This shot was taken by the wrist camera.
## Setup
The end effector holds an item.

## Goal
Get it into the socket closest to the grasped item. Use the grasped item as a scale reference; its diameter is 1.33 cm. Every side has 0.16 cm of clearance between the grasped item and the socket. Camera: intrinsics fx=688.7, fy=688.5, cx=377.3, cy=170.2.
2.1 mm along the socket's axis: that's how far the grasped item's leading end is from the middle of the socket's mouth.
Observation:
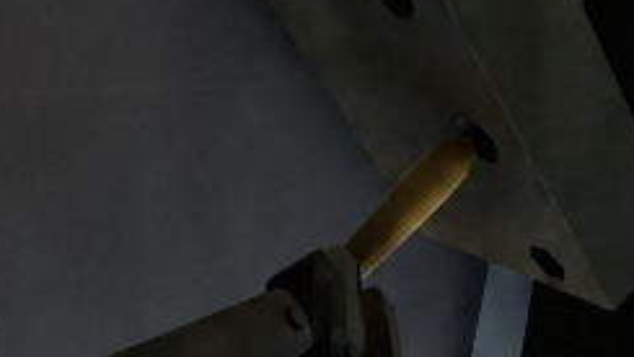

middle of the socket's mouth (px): (477, 141)
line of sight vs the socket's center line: 65°
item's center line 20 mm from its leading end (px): (424, 187)
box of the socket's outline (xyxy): [457, 119, 498, 163]
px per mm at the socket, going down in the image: 3.4
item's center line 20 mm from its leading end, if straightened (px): (420, 184)

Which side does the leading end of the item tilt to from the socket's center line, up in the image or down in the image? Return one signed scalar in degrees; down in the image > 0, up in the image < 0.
-4

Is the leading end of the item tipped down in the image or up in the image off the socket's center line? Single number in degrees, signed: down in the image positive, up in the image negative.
-4
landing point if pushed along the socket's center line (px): (472, 137)
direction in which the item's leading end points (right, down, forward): [0.67, -0.67, 0.33]
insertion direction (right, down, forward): [0.72, -0.63, 0.30]

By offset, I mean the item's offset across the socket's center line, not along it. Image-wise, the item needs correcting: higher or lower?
Lower

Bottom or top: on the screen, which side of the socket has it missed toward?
top
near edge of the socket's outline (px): (486, 133)
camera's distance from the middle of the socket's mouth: 20.6 cm
